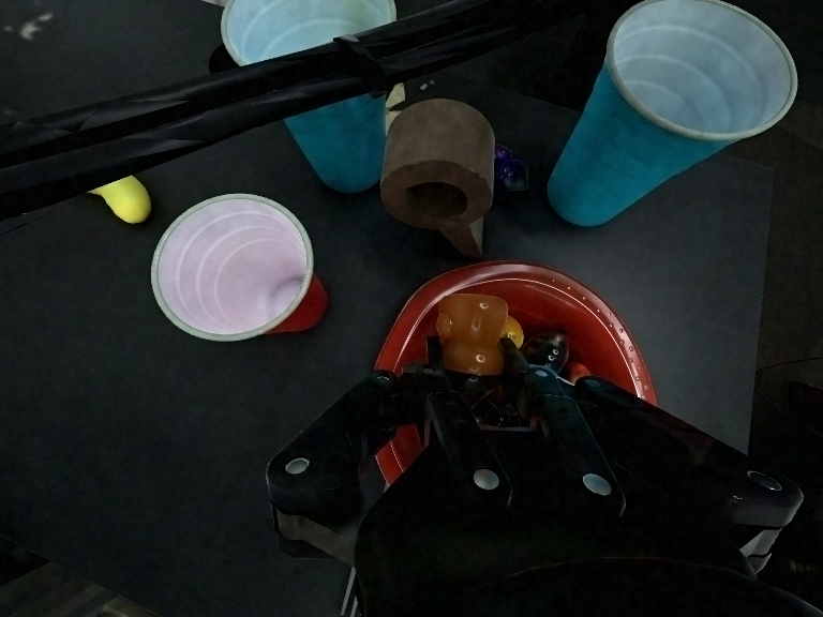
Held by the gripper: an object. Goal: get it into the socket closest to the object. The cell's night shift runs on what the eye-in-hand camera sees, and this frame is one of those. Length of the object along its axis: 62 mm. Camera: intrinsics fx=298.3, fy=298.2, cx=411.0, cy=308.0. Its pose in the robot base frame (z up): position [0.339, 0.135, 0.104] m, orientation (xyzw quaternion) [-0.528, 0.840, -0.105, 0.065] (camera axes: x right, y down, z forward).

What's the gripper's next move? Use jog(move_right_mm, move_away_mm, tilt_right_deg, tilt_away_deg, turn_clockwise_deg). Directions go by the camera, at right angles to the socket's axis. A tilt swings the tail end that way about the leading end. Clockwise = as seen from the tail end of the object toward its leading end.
jog(-24.5, 1.2, 0, -12, 0)
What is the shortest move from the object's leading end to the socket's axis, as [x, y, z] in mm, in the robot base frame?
[12.5, 20.8, -3.8]
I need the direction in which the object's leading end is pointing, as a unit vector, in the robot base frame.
[0.85, -0.48, 0.21]
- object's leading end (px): (472, 295)
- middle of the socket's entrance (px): (435, 201)
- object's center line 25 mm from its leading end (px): (469, 341)
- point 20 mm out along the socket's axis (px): (432, 231)
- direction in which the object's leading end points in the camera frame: [0.06, -1.00, 0.03]
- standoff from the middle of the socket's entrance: 58 mm
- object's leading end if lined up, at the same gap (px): (427, 293)
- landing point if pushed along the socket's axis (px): (476, 201)
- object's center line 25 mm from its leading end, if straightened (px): (470, 340)
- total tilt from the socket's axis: 12 degrees
